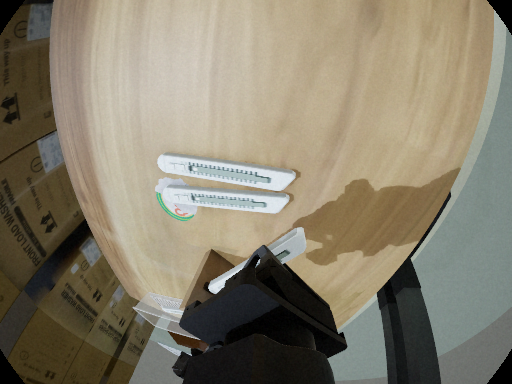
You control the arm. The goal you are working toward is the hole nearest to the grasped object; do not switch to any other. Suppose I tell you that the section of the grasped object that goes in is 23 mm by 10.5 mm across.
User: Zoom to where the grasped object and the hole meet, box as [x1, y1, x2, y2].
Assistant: [160, 260, 260, 360]
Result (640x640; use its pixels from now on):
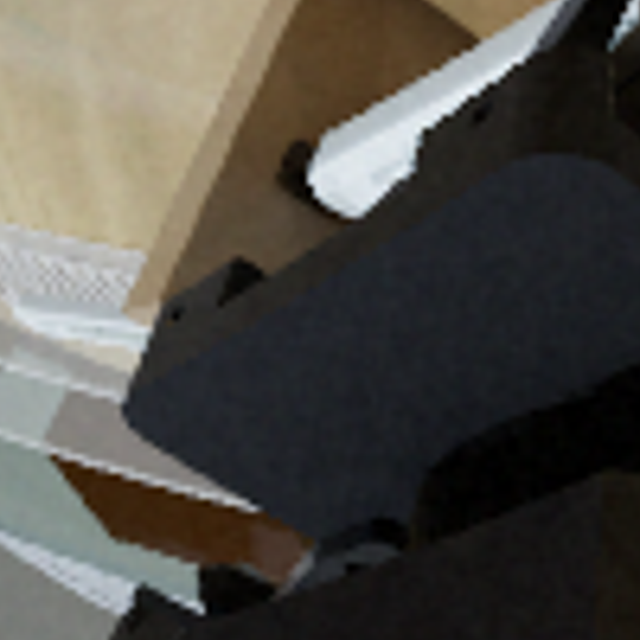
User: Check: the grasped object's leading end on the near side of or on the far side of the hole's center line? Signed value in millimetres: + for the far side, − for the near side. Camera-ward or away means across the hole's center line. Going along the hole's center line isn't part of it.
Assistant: -2.4
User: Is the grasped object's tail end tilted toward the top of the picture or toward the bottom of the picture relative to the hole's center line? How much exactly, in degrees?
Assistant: 4° up
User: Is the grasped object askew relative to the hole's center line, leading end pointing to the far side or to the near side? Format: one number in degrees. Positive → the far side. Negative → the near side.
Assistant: 0
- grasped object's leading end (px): [339, 189]
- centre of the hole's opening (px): [331, 189]
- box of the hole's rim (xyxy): [277, 140, 382, 238]
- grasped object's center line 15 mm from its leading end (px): [378, 169]
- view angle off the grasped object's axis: 36°
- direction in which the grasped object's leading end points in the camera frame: [-0.66, 0.58, 0.47]
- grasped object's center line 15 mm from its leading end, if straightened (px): [380, 174]
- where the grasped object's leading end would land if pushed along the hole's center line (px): [323, 195]
